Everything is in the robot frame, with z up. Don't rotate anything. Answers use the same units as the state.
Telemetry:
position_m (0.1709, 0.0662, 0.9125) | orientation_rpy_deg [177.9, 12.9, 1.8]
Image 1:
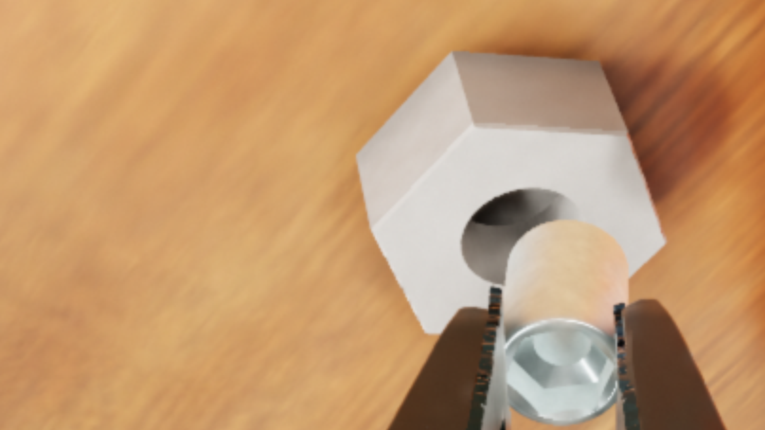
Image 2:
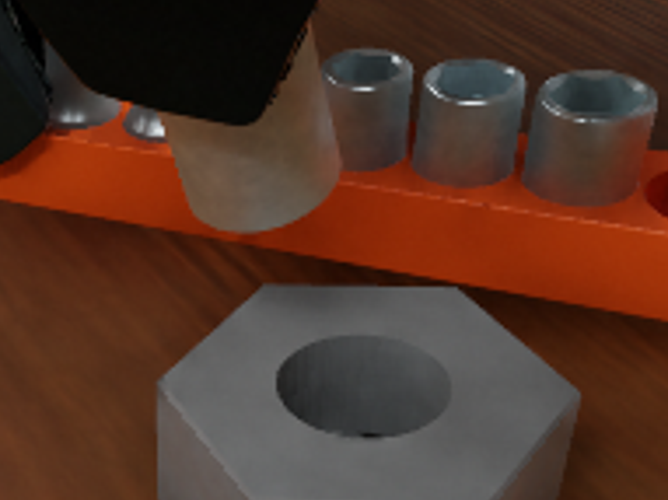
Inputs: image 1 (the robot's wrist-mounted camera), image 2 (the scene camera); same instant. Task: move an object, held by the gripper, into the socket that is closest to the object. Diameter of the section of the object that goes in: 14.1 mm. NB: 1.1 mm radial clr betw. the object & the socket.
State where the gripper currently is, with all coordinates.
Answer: (0.1709, 0.0662, 0.9125)

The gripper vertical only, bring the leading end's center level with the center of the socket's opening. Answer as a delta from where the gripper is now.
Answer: (0.0000, 0.0000, -0.0191)

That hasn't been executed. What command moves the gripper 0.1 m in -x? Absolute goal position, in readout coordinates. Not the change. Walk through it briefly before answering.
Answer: Now at (0.1709, 0.0662, 0.9125)
Move by (-0.1000, 0.0000, 0.0000)
x: 0.1709 - 0.1000 = 0.0709
y: 0.0662 + 0.0000 = 0.0662
z: 0.9125 + 0.0000 = 0.9125
So: (0.0709, 0.0662, 0.9125)
